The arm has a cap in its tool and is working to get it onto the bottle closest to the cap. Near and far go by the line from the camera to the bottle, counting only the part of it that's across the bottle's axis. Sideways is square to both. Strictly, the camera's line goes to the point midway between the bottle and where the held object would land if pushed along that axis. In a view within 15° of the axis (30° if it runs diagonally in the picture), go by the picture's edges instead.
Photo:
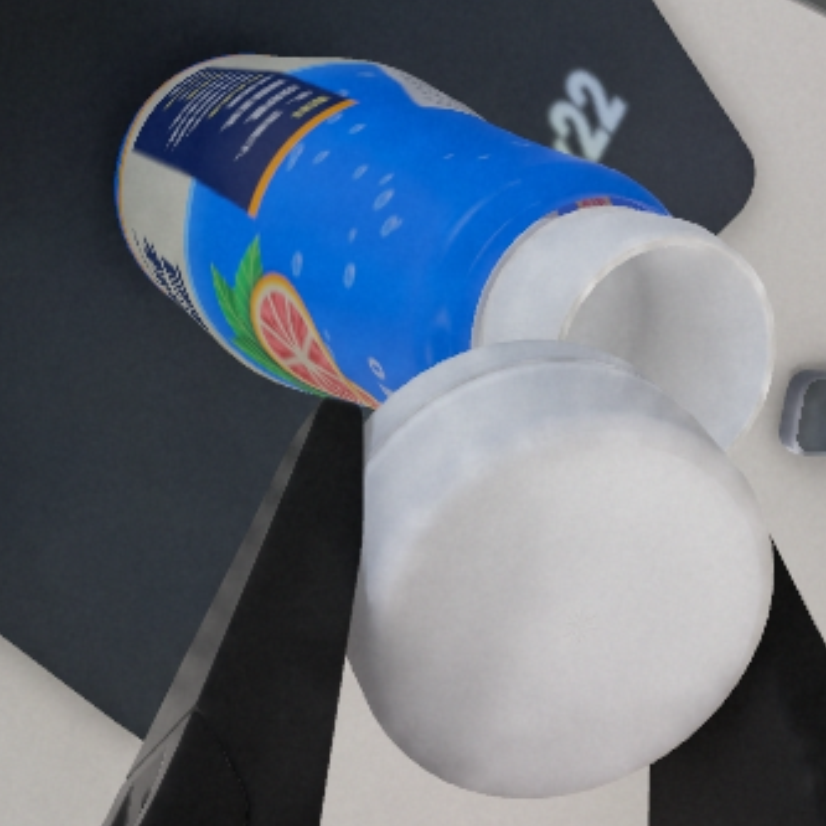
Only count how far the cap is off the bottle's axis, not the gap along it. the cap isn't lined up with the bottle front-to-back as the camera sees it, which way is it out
forward, toward the camera
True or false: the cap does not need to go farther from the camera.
False
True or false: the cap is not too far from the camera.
True
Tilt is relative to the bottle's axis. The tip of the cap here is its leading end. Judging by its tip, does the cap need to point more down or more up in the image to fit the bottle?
down
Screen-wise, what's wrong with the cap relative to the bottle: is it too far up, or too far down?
It's too far down on the screen.
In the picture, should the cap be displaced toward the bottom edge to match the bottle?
No
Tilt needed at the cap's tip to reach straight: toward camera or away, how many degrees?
Toward, 4°
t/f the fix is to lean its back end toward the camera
false
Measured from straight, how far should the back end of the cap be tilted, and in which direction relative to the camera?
4°, away from the camera
